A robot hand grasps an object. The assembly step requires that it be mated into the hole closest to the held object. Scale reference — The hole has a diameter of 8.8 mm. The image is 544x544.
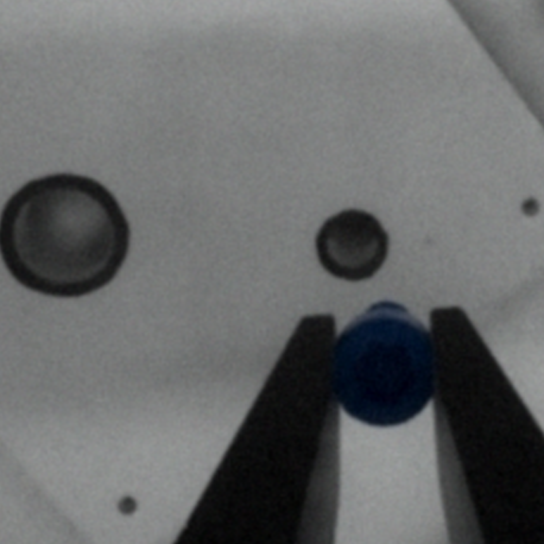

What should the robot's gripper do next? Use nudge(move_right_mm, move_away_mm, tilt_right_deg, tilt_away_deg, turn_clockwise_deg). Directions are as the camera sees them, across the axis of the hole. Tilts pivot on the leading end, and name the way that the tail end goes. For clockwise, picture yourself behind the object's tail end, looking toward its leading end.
nudge(-5.2, -1.7, 1, 14, 0)
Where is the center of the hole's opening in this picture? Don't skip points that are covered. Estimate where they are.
[352, 245]
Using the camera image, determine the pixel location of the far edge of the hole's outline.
[352, 269]
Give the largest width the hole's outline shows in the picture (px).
51
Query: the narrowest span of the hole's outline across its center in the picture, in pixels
48
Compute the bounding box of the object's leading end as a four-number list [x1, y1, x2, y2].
[357, 300, 414, 357]
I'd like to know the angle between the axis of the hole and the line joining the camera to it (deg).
19.7
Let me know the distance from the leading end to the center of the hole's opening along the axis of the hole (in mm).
31.4
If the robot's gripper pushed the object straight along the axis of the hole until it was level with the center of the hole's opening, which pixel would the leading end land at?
[382, 254]
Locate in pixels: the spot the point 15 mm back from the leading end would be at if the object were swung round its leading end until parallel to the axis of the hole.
[388, 376]
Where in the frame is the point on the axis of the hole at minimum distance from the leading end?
[350, 319]
